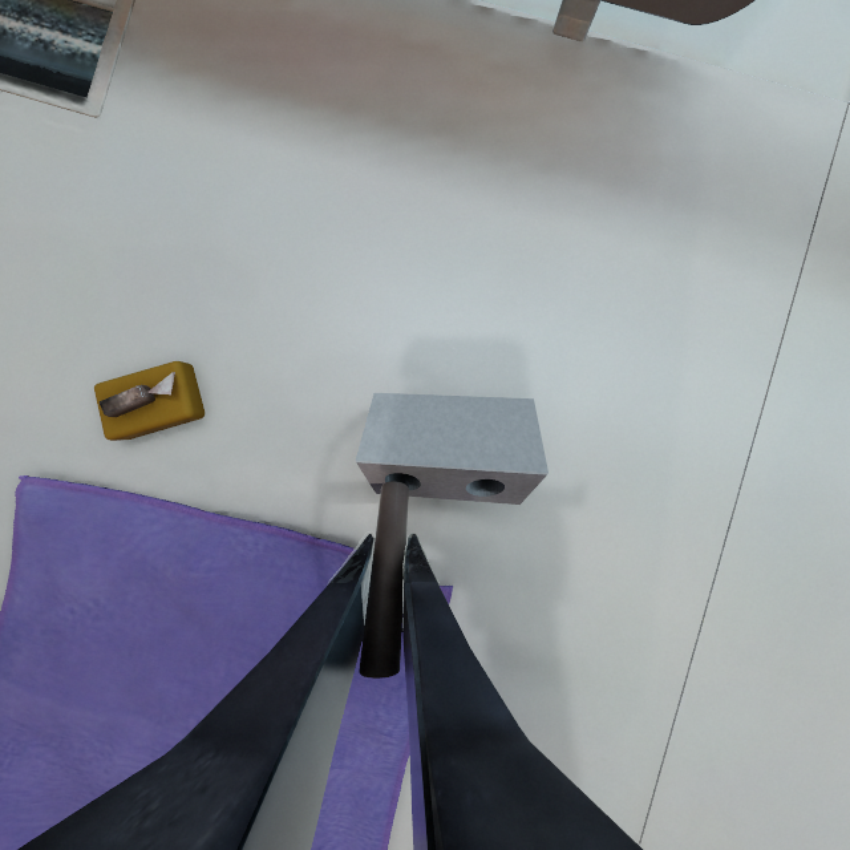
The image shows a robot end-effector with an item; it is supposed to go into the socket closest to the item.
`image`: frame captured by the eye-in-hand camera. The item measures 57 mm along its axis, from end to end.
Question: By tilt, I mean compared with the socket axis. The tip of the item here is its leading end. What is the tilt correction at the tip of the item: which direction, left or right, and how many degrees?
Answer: Right, 4.5°

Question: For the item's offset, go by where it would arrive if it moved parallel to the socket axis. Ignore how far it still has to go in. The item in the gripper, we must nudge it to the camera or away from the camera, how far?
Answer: To the camera, 6.0 mm.

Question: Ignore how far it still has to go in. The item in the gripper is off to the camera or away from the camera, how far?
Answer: Away from the camera, 6.0 mm.

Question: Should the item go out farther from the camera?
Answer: No

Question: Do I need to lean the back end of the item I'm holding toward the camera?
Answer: No.

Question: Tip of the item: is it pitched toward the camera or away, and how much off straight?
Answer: Away, 2.9°

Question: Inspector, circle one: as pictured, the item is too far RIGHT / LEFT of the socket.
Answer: Left

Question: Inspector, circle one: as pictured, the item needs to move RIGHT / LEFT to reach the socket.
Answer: Right
